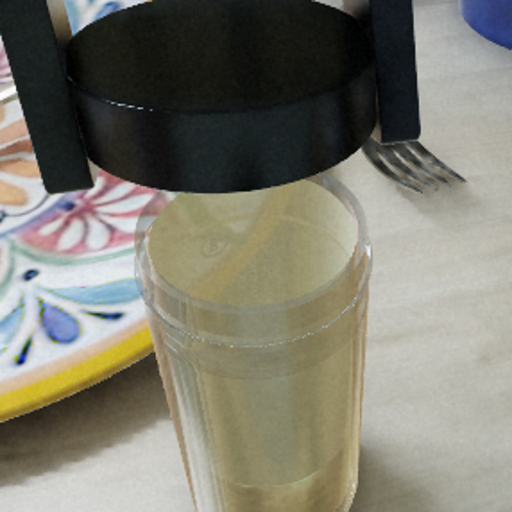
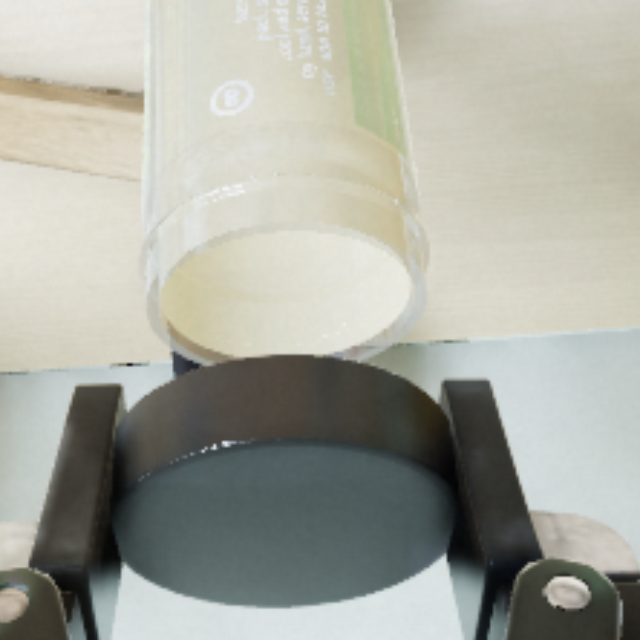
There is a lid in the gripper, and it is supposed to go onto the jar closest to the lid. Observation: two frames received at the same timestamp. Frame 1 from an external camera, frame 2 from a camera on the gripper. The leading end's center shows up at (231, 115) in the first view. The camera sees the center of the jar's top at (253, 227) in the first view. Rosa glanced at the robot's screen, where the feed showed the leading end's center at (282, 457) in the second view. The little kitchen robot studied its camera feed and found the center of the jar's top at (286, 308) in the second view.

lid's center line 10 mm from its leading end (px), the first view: (224, 60)
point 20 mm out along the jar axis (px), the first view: (246, 145)
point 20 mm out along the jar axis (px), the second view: (293, 419)
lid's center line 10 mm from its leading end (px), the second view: (284, 517)
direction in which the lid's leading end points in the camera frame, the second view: [-0.03, -0.79, 0.61]
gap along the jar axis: 26.4 mm
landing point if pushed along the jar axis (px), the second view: (273, 307)
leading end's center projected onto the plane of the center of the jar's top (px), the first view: (242, 227)
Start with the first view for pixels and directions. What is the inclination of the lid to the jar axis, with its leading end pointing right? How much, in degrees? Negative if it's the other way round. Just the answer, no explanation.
1
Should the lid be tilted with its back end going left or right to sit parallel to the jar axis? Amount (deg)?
right, 1°
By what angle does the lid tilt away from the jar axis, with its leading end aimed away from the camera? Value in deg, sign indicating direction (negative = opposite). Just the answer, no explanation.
-8
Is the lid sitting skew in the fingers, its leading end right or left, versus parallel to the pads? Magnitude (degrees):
left, 1°
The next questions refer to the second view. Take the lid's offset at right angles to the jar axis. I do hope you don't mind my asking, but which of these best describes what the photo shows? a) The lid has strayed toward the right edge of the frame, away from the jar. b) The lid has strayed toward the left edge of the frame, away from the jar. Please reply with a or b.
b
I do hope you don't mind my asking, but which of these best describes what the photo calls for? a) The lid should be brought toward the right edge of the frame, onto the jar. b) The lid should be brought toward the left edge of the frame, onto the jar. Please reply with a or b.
a
